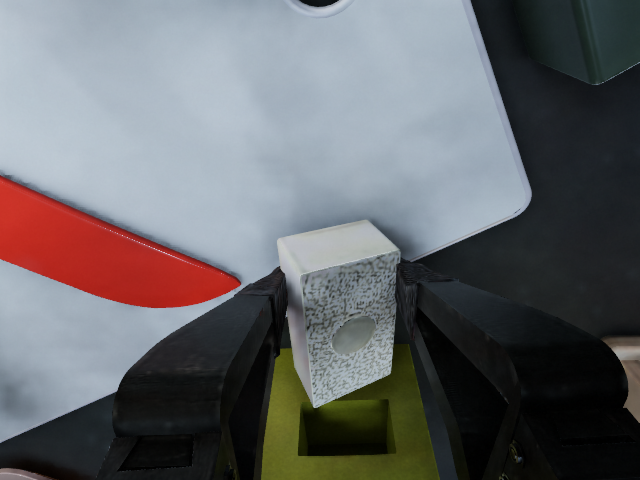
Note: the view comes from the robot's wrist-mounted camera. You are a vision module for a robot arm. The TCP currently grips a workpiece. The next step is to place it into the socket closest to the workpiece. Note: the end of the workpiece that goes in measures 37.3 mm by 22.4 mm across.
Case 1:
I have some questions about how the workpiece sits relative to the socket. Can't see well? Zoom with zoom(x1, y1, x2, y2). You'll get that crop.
zoom(220, 160, 540, 480)
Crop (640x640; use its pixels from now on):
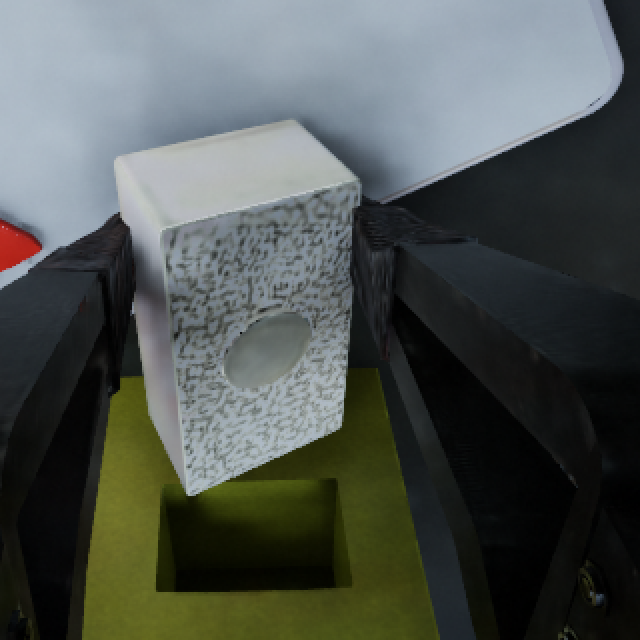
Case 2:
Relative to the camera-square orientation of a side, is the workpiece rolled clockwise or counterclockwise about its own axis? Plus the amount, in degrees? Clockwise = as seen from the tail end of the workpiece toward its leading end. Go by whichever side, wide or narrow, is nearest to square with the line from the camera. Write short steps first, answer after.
Across its leading end, its midline runs from [167, 455] to [316, 390]
Square to the camera, that would run from [161, 425] to [327, 418]
So it's rolled about 24° counterclockwise
=> 24° counterclockwise
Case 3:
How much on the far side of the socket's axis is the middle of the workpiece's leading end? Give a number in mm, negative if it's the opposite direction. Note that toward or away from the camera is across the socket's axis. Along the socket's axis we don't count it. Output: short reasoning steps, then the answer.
Leading end at [244, 422], socket at [251, 532]
Gap along the axis ≈ 10.3 mm
Pushed straight in, it lands at [245, 451]
Its miss has a component of 81.7 px away from the camera
Scale that way ≈ 4.19 px/mm
Offset = 81.7 / 4.19 = 19.5 mm
=> 19.5
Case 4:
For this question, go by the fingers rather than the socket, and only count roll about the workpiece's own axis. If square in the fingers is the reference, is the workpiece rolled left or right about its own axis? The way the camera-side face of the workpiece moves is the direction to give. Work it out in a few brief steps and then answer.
Across its leading end, its midline runs from [167, 455] to [316, 390]
Square in the fingers, that would run from [161, 427] to [327, 416]
So it's rolled about 22° right
=> Right
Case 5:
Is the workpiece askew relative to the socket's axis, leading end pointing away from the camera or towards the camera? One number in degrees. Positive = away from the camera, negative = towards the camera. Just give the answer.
2
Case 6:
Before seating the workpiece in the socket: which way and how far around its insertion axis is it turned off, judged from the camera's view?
counterclockwise 25°
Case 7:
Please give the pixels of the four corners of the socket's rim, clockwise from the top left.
[161, 483], [336, 478], [353, 588], [155, 593]
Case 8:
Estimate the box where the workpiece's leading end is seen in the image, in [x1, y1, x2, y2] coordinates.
[148, 356, 342, 498]
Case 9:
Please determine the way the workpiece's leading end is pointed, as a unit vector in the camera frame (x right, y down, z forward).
[0.07, 0.81, 0.58]
